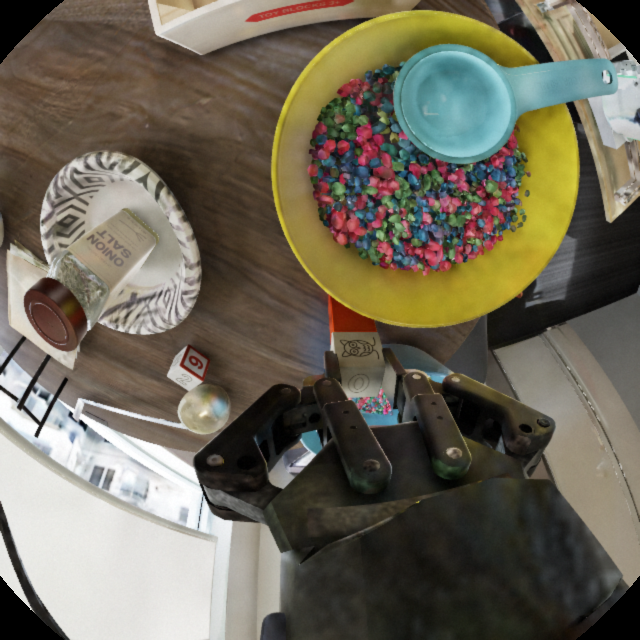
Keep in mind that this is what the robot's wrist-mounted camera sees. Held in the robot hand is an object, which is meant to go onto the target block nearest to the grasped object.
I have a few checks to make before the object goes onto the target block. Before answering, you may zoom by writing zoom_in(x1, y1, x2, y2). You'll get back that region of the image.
zoom_in(300, 300, 400, 400)
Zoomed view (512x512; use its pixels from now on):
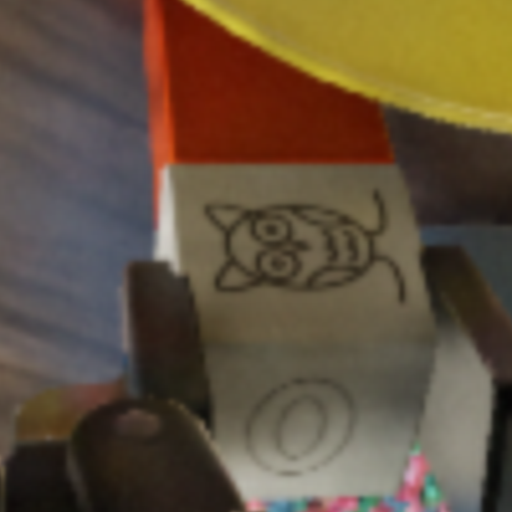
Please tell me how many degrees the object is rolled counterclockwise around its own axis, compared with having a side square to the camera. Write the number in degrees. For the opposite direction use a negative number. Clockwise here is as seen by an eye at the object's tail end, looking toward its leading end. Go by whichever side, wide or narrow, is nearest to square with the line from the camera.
-13
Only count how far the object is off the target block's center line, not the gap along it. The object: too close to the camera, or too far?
Too close
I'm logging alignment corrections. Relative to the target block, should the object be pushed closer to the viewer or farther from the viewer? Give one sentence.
It should be pushed farther from the viewer.
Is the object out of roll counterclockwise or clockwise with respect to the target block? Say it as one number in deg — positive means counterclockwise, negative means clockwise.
-2
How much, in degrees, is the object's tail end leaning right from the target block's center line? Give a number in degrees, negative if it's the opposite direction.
+1
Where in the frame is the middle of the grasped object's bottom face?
(270, 246)
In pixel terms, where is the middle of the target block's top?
(275, 245)
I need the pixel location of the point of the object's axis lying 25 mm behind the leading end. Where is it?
(295, 397)
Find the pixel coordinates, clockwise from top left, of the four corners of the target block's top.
(169, 164), (398, 160), (369, 316), (162, 322)
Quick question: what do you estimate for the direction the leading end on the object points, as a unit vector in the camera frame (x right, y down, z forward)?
[-0.04, -0.63, 0.77]
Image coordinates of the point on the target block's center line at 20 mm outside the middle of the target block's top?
(293, 361)
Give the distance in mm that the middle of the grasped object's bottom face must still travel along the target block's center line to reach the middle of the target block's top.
2 mm
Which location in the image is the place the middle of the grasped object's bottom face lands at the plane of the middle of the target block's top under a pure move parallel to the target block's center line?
(268, 237)
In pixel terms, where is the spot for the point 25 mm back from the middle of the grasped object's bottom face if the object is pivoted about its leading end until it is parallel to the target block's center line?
(292, 396)
